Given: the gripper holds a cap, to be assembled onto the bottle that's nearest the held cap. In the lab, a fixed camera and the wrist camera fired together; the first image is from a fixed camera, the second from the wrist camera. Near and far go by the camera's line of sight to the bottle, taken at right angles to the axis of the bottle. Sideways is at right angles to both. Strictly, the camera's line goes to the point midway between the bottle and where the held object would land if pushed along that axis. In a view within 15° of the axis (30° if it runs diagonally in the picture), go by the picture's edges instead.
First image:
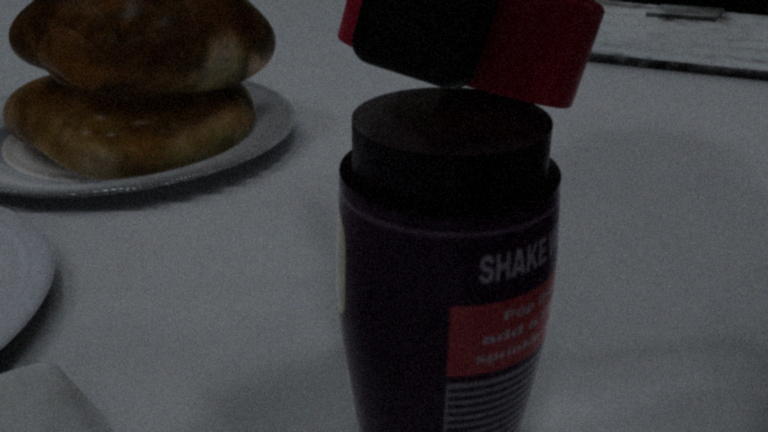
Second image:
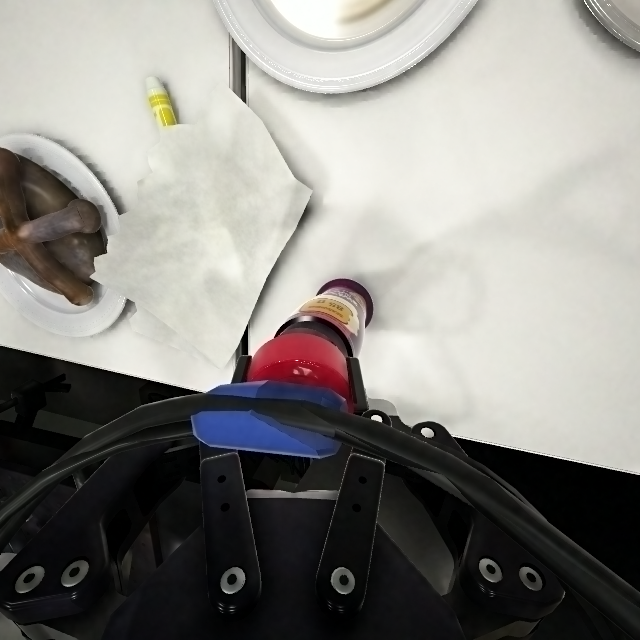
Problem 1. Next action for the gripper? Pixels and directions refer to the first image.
Swing the cap's tail end 15 degrees left and 12 degrees closer to the camera, pivoting on its leading end. Then push it straight on.
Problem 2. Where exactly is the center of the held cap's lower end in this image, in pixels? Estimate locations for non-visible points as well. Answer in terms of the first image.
(453, 71)
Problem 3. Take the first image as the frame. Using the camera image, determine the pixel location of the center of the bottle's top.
(451, 117)
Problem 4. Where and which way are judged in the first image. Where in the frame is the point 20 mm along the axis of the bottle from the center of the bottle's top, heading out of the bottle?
(455, 22)
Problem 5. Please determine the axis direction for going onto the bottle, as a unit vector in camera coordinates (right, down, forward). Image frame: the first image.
[0.00, 0.89, 0.45]
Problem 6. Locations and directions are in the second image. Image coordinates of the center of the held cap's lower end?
(299, 374)
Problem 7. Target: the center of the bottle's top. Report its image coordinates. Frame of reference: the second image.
(305, 365)
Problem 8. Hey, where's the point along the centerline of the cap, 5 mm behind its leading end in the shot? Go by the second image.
(299, 380)
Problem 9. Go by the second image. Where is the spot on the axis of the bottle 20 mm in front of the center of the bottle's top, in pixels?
(293, 383)
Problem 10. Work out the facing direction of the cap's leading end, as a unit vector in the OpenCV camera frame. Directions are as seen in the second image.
[-0.01, -0.51, 0.86]
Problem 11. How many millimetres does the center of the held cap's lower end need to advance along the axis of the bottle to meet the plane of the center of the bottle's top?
10 mm
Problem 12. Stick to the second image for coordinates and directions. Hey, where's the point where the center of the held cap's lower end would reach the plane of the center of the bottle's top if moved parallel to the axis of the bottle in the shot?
(305, 365)
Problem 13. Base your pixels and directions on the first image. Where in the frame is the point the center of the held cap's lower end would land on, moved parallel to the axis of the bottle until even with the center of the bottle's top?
(451, 117)
